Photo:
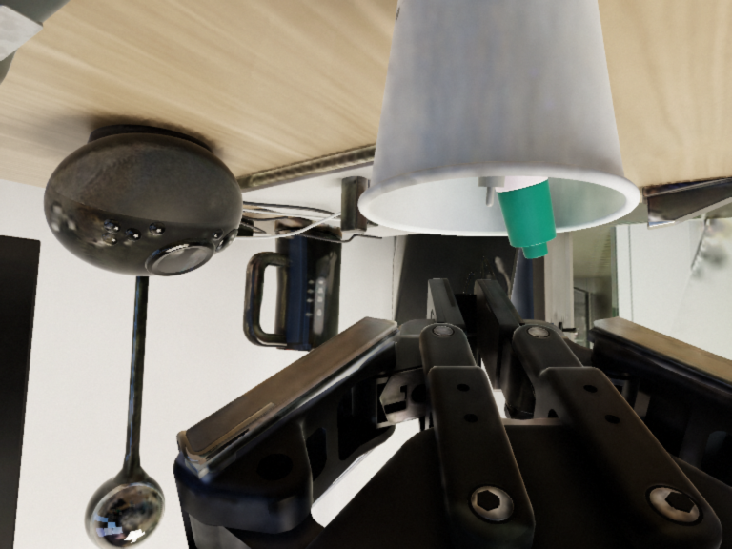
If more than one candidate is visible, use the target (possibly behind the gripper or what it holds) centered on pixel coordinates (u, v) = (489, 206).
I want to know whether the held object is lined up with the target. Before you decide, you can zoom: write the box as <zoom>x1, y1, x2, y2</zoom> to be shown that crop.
<zoom>400, 150, 560, 310</zoom>
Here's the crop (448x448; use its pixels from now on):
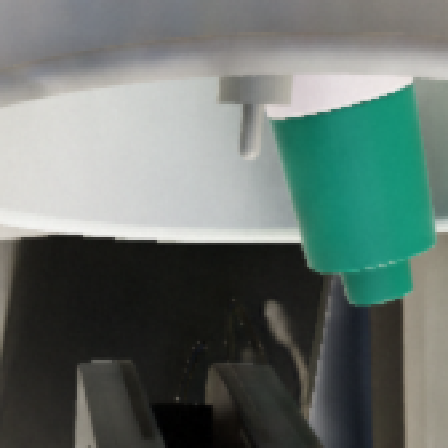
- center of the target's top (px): [249, 158]
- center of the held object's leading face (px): [167, 406]
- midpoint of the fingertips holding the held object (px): [167, 431]
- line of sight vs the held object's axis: 87 degrees
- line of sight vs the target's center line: 77 degrees
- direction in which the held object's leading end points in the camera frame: [0.01, -1.00, 0.10]
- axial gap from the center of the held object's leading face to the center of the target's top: 30.8 mm
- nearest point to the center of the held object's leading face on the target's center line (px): [250, 405]
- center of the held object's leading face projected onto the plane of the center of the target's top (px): [168, 165]
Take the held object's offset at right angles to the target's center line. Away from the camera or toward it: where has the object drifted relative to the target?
Away from it
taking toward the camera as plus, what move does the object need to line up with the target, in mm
+2.5 mm
